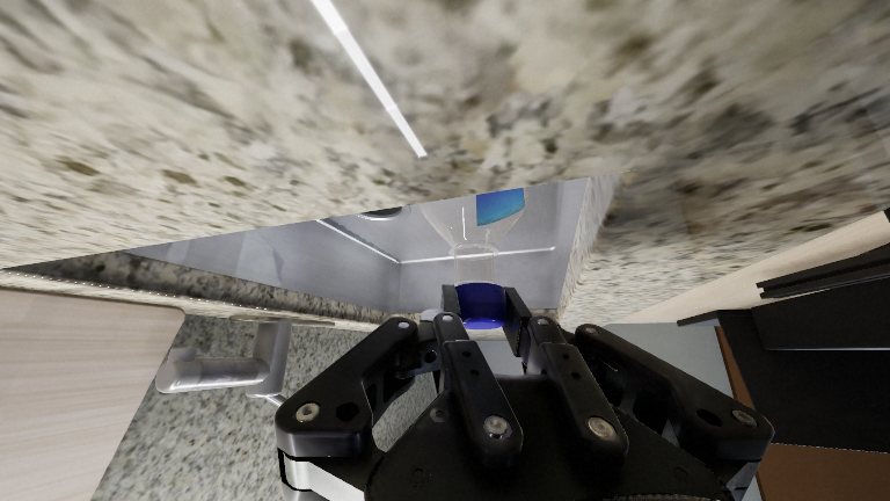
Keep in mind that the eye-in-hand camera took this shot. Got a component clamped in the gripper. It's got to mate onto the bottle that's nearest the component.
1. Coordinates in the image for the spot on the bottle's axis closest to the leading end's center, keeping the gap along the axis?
(474, 294)

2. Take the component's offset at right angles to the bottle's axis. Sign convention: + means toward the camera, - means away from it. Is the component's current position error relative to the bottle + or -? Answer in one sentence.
The error is +.

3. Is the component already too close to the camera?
Yes

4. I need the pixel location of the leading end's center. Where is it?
(478, 290)

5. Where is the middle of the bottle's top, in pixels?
(474, 284)

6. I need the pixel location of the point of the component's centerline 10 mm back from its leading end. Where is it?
(478, 308)

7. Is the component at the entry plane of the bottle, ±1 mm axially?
no

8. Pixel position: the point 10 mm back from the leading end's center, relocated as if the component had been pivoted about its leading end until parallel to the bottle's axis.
(478, 308)

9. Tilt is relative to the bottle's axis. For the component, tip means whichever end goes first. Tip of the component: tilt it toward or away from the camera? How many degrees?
Toward, 6°

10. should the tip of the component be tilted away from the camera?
no

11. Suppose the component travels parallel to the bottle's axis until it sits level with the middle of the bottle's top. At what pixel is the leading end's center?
(478, 279)
